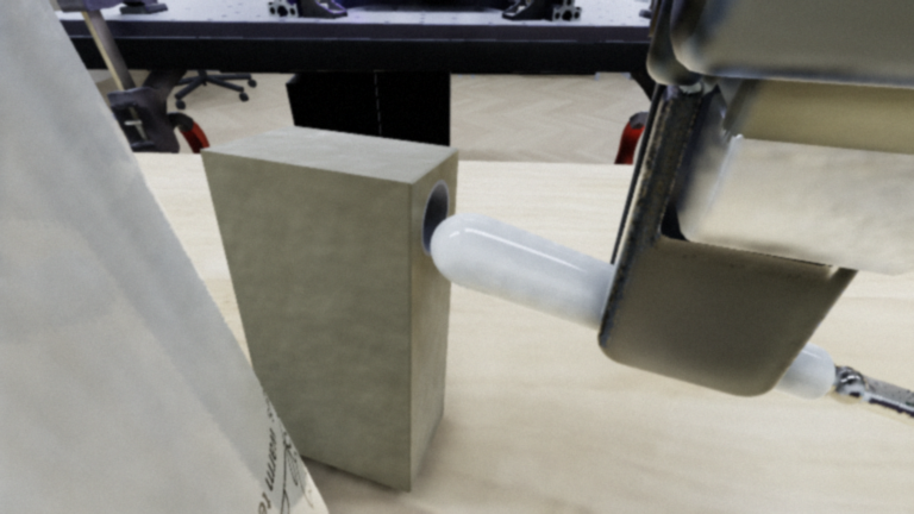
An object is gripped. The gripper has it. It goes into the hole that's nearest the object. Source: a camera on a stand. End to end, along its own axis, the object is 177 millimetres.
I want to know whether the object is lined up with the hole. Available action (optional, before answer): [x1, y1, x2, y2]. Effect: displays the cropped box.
[260, 70, 610, 420]
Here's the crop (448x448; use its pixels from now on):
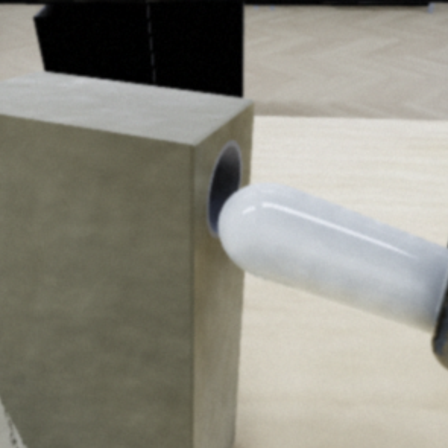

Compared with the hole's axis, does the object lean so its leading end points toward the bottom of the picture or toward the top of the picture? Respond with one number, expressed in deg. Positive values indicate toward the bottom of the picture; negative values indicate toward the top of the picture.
-8.6

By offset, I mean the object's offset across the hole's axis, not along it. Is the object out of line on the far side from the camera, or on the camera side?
On the camera side, 9 mm.

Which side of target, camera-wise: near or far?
Near.

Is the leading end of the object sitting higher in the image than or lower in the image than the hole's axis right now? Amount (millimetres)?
3 mm lower

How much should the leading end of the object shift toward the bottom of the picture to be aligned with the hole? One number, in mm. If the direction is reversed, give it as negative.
-3

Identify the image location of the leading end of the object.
[222, 212]

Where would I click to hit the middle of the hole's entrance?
[225, 189]

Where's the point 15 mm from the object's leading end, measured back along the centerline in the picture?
[325, 249]

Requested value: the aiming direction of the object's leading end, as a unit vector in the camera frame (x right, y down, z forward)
[-0.92, -0.33, 0.22]

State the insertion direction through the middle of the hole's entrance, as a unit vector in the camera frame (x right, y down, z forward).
[-0.95, -0.19, 0.24]

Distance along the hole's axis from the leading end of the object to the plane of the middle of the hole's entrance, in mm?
3 mm

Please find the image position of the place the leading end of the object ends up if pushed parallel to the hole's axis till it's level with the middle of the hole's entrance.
[203, 208]

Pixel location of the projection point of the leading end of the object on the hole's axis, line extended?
[243, 192]
